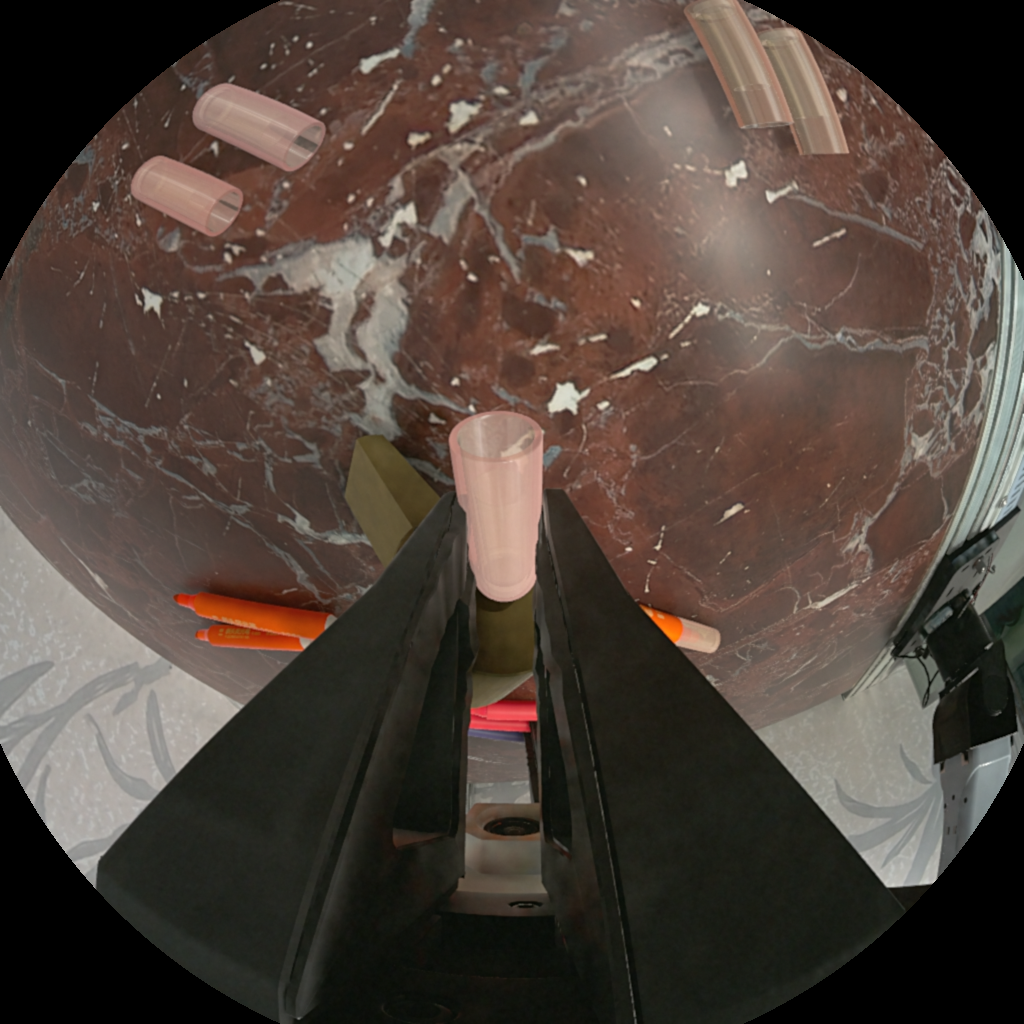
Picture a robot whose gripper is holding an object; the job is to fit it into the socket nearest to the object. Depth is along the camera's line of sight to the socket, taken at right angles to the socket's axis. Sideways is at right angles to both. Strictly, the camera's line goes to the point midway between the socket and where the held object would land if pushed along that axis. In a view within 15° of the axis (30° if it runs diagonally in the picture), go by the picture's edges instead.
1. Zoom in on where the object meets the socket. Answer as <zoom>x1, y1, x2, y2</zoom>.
<zoom>420, 370, 700, 650</zoom>
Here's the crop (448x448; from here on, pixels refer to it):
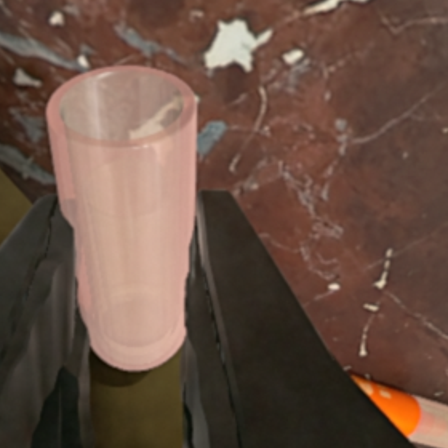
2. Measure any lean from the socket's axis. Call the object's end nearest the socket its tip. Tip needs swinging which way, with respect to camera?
Toward the camera.
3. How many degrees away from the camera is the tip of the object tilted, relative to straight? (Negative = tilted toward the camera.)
14.9°
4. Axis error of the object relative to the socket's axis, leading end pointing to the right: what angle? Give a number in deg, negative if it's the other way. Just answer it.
22.4
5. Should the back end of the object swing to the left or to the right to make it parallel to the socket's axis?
Right
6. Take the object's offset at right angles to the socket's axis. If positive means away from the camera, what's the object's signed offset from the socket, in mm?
-3.0 mm
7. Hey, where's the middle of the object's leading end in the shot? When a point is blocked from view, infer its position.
(136, 326)
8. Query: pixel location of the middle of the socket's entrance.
(109, 342)
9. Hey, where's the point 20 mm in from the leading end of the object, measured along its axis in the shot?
(128, 220)
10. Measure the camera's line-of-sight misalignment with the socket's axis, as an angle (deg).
41.4
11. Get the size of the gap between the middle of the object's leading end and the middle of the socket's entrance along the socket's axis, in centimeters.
0.95
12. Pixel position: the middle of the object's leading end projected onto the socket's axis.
(134, 305)
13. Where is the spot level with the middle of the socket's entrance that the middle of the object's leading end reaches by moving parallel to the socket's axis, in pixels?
(110, 362)
